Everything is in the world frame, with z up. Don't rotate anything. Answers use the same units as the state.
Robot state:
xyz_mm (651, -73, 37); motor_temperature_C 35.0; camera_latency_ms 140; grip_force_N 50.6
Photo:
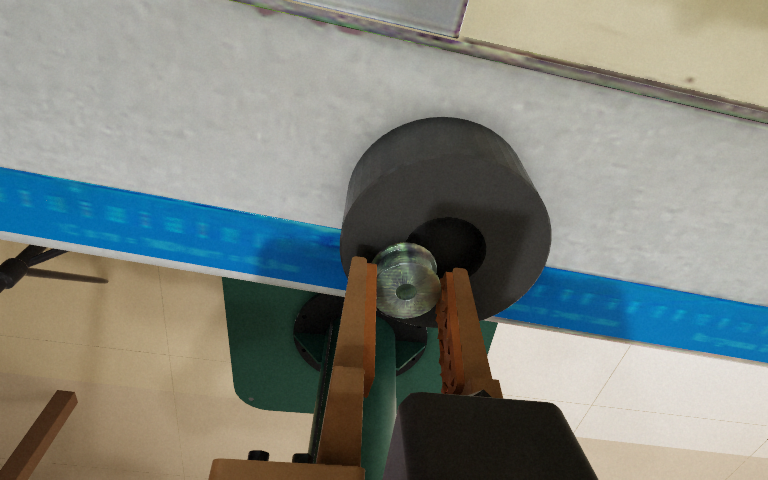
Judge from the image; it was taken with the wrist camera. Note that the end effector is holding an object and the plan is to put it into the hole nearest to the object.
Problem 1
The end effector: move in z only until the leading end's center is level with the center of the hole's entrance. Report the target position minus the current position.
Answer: (0, 0, -2)
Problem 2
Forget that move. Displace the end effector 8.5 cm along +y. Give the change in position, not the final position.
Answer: (0, 85, 0)
